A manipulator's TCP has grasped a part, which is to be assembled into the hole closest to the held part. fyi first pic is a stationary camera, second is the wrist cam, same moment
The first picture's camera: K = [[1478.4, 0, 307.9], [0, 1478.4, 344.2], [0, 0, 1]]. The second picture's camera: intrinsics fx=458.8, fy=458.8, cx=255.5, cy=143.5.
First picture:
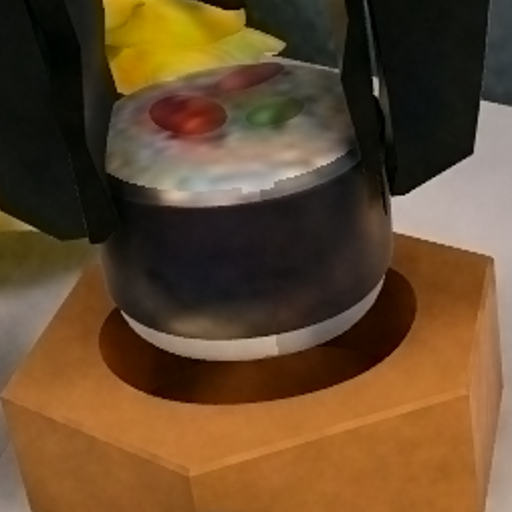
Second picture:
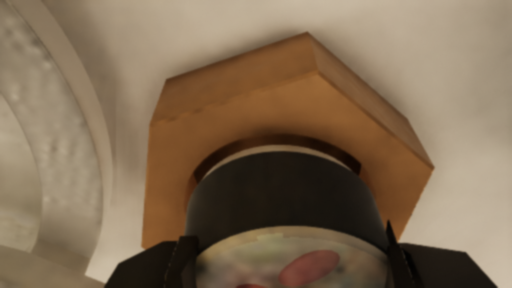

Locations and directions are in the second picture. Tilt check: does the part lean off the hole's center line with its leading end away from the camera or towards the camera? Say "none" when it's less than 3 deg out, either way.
Towards
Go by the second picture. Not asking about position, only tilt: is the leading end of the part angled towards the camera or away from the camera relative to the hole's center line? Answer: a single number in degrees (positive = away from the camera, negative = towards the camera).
-4
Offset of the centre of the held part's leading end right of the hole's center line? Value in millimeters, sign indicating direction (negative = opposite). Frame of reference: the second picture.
0
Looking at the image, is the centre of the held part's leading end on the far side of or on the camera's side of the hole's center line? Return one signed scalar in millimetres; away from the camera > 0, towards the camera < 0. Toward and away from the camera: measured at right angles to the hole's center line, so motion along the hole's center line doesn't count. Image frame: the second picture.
-3
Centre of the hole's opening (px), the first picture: (255, 320)
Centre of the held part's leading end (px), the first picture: (252, 295)
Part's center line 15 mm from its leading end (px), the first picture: (234, 183)
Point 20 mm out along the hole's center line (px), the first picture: (229, 163)
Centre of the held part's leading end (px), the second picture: (278, 204)
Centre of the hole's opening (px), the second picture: (279, 211)
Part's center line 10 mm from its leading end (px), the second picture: (281, 244)
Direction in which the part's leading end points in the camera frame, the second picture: [-0.02, -0.60, 0.80]
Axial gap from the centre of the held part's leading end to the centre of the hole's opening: 2 mm
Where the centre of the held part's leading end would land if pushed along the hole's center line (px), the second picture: (278, 198)
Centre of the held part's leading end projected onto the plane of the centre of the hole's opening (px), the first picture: (254, 307)
